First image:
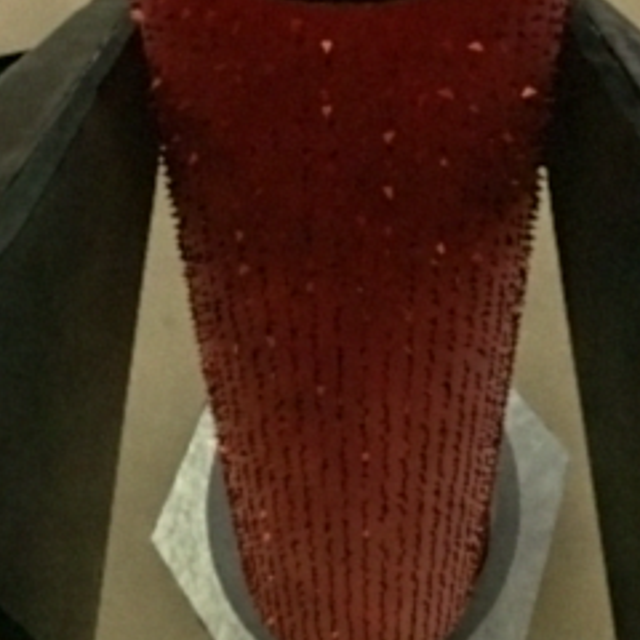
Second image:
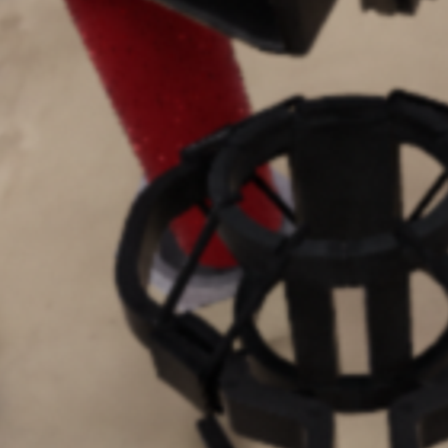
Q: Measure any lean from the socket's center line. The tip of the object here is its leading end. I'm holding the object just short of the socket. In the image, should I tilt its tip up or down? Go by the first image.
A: Up
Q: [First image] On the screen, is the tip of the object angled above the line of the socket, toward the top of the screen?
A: No
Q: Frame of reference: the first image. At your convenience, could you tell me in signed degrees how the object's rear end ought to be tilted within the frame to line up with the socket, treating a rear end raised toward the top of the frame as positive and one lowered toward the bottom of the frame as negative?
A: -6°
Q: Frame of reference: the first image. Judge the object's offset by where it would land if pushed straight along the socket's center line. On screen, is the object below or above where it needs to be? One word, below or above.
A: below
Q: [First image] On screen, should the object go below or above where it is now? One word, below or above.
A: above
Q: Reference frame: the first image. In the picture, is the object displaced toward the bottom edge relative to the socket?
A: Yes
